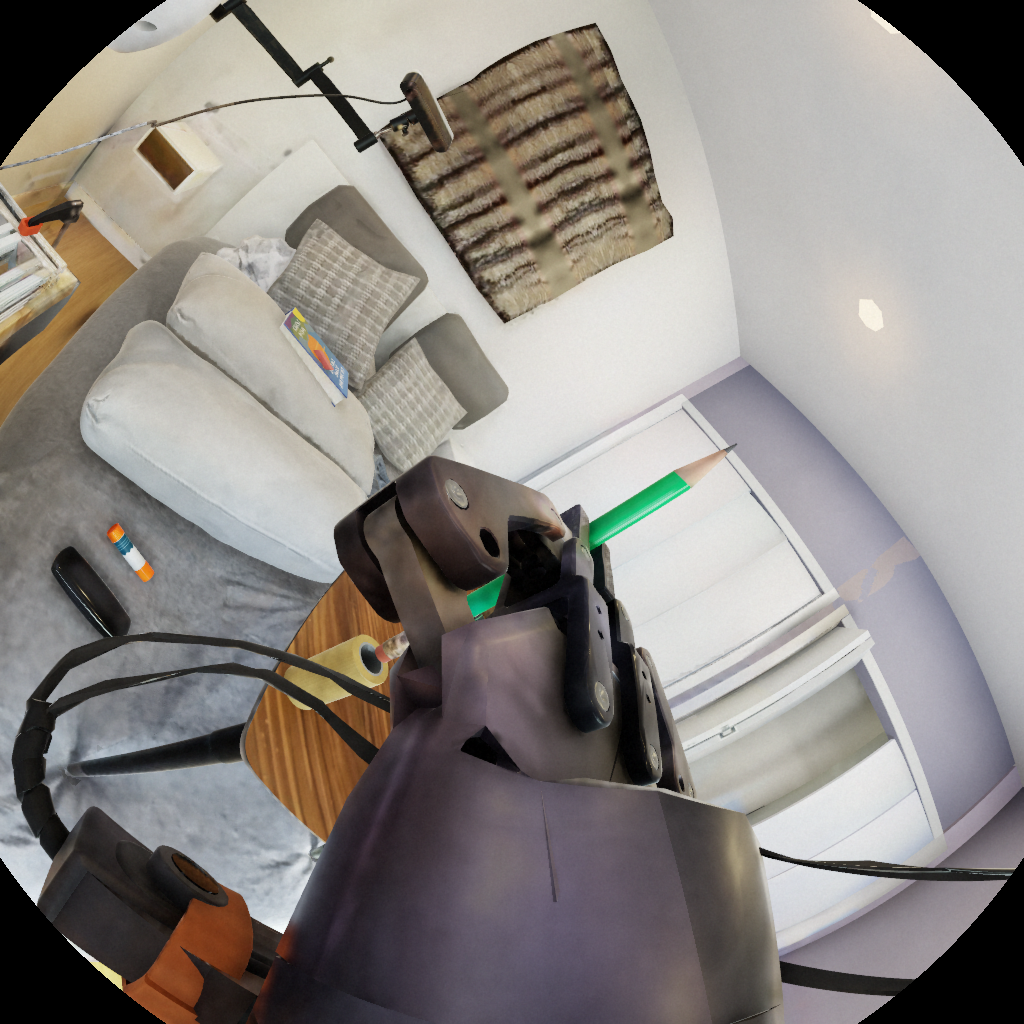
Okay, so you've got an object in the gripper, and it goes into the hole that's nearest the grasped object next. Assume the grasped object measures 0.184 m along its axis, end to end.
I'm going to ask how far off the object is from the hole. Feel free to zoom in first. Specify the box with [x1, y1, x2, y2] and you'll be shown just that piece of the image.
[320, 600, 420, 700]
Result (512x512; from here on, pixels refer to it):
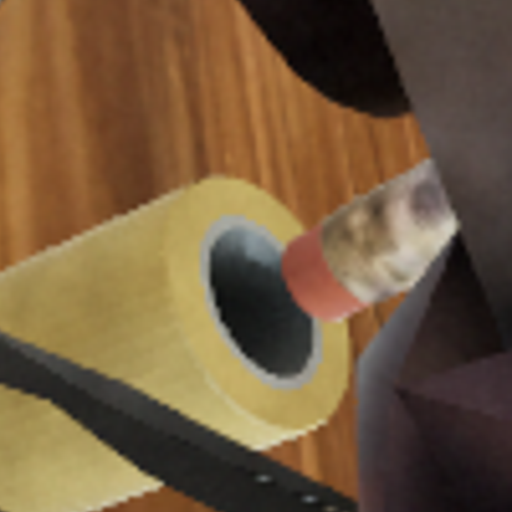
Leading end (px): (309, 283)
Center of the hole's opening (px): (261, 302)
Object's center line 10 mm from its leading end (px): (382, 243)
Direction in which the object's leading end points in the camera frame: [-0.82, 0.53, 0.23]
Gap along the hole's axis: 6.1 mm
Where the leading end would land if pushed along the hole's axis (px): (262, 303)
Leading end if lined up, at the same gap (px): (308, 282)
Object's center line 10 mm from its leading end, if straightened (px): (389, 249)
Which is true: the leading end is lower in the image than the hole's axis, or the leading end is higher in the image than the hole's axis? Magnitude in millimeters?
0.1 mm lower
